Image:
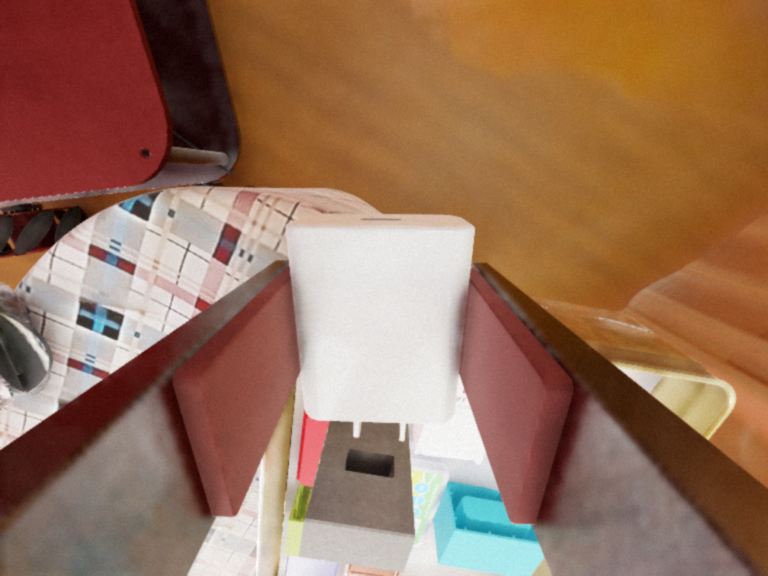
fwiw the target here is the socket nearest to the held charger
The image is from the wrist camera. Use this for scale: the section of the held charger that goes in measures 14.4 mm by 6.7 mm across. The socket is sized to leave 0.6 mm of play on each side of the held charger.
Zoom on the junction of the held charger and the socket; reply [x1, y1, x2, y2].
[290, 210, 600, 520]
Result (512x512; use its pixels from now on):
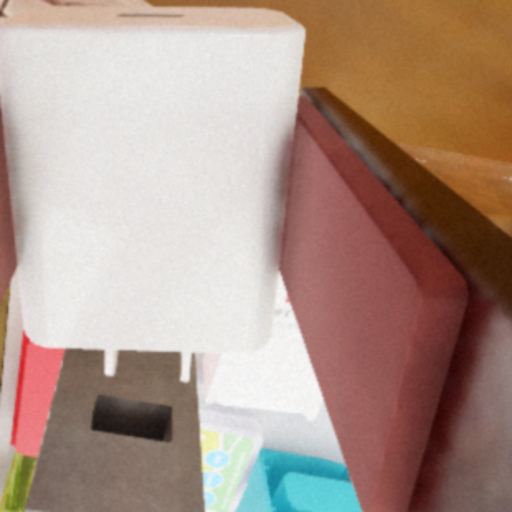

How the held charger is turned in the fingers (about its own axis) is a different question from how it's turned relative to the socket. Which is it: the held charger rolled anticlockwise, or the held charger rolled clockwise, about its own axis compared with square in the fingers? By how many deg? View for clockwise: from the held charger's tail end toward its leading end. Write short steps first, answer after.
Across its leading end, its midline runs from (107, 370) to (189, 375)
Square in the fingers, that would run from (107, 371) to (188, 373)
So it's rolled about 3° clockwise
=> clockwise, 3 degrees

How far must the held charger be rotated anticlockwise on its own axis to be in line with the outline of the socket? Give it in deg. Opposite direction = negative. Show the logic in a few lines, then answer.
Across its leading end, its midline runs from (107, 370) to (189, 375)
Matched to the socket, that would run from (107, 371) to (189, 373)
So it's rolled about 3° clockwise
=> 3

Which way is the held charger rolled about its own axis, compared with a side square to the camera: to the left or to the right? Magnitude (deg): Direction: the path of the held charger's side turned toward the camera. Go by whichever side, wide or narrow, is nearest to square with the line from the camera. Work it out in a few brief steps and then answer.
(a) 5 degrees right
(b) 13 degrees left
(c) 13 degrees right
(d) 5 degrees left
Across its leading end, its midline runs from (107, 370) to (189, 375)
Square to the camera, that would run from (106, 372) to (188, 372)
So it's rolled about 5° to the left
=> d

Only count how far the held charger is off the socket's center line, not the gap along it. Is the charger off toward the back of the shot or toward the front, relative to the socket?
Toward the front

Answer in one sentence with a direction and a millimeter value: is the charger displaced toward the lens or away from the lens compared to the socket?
It is displaced 4.6 mm toward the lens.

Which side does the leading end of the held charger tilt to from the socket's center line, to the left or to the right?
right
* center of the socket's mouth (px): (132, 417)
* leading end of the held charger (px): (147, 372)
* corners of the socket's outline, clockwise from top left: (95, 393), (172, 406), (172, 443), (90, 429)
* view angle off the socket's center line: 40 degrees
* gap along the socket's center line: 16.7 mm
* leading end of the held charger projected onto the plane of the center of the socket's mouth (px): (131, 440)
